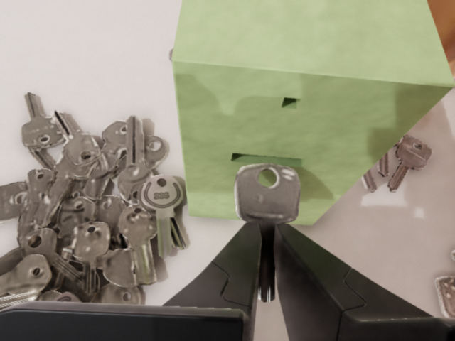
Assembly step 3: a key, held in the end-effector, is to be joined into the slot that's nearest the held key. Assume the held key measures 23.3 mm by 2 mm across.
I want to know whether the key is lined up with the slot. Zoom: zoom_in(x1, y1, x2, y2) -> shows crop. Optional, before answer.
zoom_in(150, 111, 380, 341)
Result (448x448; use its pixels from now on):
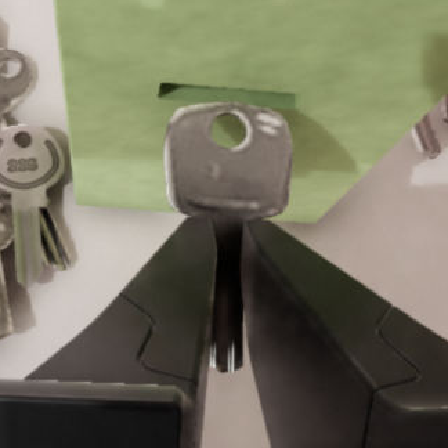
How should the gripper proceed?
Swing the key's back end 16 deg towards the camera, pivoting on its leading end. Shift the key 4.4 mm away from the camera. Then slide it straight in.
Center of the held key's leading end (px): (228, 102)
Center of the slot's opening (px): (230, 96)
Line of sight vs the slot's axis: 61 deg
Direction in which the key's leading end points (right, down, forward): [0.04, -0.98, 0.19]
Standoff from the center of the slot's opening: 3.6 mm
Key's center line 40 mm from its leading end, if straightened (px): (228, 329)
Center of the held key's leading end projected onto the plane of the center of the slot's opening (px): (228, 84)
